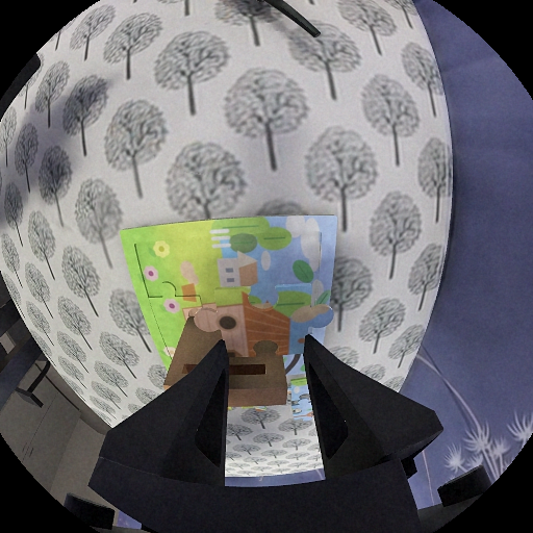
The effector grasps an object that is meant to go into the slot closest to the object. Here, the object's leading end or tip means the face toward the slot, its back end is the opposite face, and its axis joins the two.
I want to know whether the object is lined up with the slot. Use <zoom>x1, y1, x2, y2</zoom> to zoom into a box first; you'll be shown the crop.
<zoom>120, 200, 390, 470</zoom>
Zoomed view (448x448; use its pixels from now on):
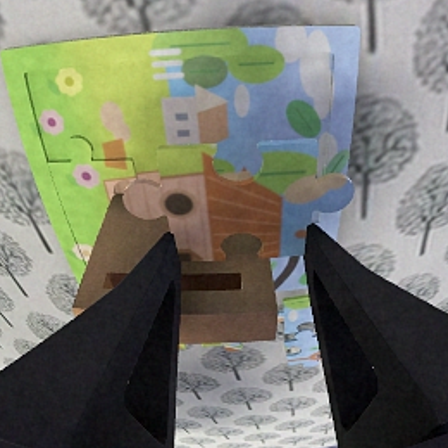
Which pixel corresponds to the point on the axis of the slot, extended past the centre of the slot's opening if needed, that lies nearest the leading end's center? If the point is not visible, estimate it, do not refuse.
(166, 262)
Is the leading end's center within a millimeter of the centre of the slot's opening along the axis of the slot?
No
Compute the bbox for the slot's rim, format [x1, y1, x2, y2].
[102, 272, 241, 289]
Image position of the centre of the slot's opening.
(171, 282)
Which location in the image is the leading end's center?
(241, 257)
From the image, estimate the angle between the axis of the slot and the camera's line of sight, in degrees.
40.1 degrees
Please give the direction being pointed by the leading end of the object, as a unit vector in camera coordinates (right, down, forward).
[0.01, 0.91, 0.41]
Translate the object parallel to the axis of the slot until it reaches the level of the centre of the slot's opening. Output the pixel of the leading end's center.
(242, 278)
